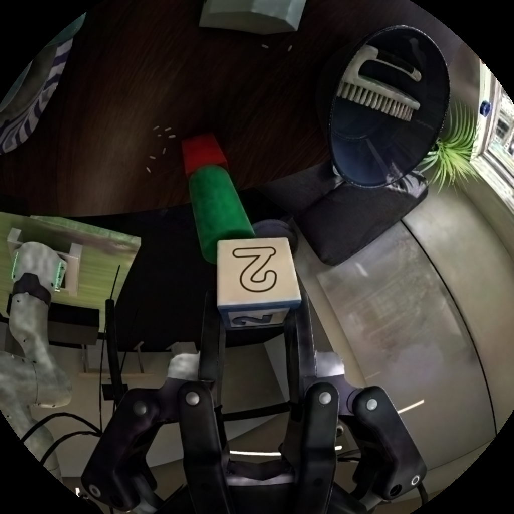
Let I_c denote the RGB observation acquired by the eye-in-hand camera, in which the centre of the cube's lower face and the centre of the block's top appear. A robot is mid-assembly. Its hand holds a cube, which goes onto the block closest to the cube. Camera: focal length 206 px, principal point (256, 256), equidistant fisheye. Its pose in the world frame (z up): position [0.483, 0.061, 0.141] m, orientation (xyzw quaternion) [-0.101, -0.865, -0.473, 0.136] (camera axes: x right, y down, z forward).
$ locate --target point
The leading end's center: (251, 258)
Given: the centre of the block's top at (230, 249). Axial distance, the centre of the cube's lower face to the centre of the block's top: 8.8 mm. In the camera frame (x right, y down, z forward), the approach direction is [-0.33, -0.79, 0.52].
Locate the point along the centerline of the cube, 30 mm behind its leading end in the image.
(258, 316)
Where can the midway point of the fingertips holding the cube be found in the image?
(256, 299)
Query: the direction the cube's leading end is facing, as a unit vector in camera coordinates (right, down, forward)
[-0.10, -0.82, 0.57]
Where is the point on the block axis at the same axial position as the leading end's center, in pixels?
(235, 263)
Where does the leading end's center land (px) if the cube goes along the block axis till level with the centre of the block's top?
(246, 244)
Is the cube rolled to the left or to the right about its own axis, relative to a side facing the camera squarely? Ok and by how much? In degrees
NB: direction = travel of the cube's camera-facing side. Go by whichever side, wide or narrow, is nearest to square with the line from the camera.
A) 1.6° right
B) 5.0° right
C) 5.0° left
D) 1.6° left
B
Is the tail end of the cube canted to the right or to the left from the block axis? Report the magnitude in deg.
Left, 13.3°
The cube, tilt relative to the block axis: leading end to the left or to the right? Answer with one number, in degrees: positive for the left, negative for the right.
-13.3
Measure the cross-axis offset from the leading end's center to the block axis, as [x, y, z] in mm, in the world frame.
[8.5, -0.3, 0.0]
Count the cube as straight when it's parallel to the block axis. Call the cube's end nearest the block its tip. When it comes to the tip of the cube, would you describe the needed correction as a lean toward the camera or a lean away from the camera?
Toward
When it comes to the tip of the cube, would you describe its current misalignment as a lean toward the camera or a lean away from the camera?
Away
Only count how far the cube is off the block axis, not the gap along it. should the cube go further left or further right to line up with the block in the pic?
further left
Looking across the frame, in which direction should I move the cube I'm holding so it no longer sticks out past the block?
To the left.
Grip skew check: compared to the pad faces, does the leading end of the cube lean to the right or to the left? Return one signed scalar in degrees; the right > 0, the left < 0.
-5.1
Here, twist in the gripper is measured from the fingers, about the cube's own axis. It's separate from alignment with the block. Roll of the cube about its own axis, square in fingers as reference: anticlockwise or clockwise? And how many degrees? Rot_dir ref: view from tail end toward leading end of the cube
Anticlockwise, 1.0°
